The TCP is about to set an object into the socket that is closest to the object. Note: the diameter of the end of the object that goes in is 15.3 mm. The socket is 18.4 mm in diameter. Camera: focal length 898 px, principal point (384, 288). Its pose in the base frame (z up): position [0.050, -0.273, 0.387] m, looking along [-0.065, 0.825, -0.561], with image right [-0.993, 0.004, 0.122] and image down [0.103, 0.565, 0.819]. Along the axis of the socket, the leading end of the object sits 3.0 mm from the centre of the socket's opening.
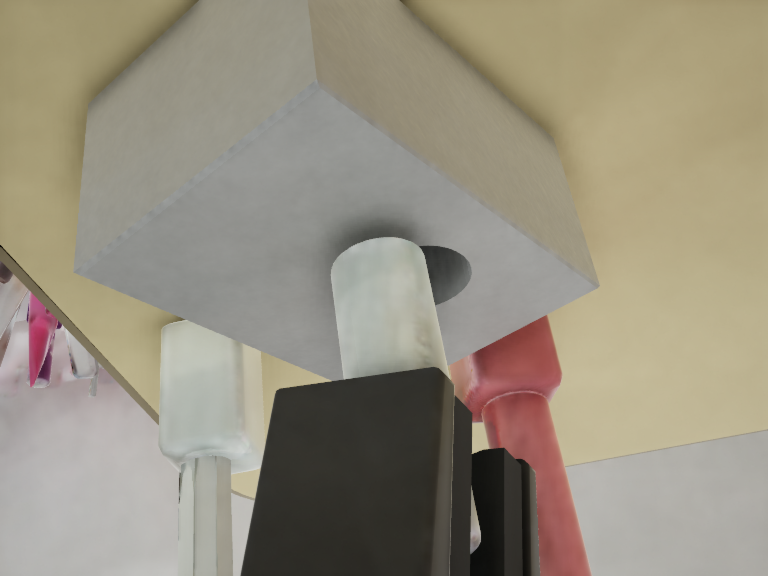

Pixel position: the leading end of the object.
(376, 259)

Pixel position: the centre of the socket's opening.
(418, 279)

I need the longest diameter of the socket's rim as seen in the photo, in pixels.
109

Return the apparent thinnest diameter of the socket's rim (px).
62

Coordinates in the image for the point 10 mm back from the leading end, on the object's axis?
(386, 312)

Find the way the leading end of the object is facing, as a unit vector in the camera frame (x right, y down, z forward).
[-0.15, -0.81, 0.56]

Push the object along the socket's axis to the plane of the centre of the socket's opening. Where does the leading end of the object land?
(374, 244)

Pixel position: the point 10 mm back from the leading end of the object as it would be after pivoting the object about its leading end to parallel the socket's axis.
(384, 313)

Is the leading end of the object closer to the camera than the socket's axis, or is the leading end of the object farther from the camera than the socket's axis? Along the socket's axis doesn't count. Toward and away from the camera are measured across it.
closer

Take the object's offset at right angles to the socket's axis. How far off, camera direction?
11.5 mm too close to the camera.

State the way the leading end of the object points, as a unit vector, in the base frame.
[0.03, 0.01, -1.00]

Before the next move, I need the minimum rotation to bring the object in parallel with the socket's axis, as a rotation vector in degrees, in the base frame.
[0, 2, 0]

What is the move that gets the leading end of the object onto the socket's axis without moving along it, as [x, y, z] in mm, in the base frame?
[-7.3, 10.9, 0.0]

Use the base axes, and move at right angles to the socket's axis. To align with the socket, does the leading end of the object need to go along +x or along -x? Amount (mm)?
7.3 mm -x
